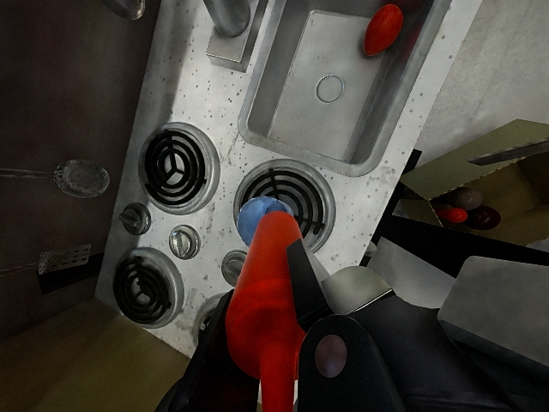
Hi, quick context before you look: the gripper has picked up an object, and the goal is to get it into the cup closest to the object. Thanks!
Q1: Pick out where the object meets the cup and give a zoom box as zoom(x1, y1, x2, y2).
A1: zoom(150, 102, 460, 412)
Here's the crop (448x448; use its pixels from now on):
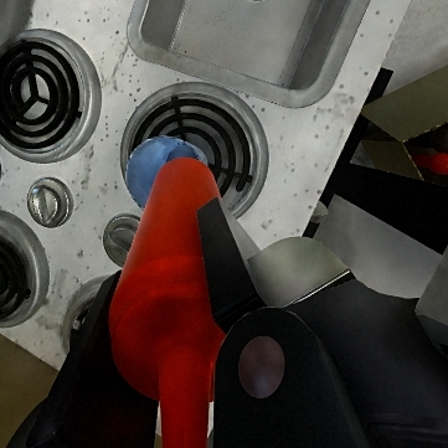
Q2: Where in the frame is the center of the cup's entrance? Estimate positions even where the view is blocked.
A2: (163, 176)
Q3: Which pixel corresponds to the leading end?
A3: (184, 185)
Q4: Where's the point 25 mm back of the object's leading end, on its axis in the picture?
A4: (184, 206)
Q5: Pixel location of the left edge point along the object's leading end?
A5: (154, 186)
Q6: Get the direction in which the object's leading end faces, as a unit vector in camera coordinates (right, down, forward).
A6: [0.02, -0.23, 0.97]
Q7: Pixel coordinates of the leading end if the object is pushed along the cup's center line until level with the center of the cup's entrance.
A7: (186, 183)
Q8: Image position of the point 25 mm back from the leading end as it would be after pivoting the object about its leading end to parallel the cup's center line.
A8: (173, 197)
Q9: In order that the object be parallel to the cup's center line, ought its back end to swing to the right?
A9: no
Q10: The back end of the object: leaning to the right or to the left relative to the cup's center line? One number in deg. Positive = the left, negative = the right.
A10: -11.1
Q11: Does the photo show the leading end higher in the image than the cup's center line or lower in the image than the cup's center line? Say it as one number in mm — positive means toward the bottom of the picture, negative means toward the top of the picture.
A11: 3
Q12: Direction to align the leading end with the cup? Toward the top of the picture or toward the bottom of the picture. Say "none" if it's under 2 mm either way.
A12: up
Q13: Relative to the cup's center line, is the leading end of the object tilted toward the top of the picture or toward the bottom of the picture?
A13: up
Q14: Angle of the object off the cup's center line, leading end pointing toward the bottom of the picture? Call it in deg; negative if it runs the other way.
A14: -9.7
